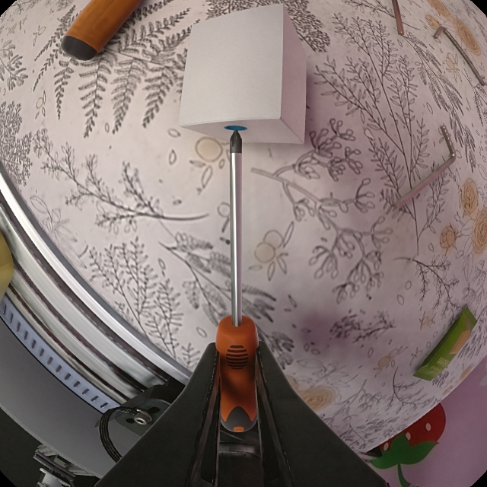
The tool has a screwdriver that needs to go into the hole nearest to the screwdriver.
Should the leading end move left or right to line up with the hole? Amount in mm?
Left, 0.1 mm
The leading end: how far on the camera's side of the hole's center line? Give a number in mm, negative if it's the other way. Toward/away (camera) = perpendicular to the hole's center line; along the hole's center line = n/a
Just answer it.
3.3
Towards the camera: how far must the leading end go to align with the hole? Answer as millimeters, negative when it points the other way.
-3.3
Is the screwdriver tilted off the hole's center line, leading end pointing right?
No
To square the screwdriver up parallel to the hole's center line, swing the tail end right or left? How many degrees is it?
Left, 3.2 deg
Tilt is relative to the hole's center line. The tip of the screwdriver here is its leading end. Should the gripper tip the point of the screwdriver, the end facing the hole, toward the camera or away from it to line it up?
Away from it
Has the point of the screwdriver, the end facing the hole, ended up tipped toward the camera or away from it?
Toward the camera
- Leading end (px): (235, 130)
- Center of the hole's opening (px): (235, 128)
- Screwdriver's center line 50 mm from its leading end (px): (235, 275)
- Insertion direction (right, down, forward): [0.06, -0.96, -0.27]
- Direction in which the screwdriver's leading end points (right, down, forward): [0.01, -0.95, -0.30]
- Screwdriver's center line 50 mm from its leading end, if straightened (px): (228, 277)
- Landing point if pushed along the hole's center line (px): (236, 125)
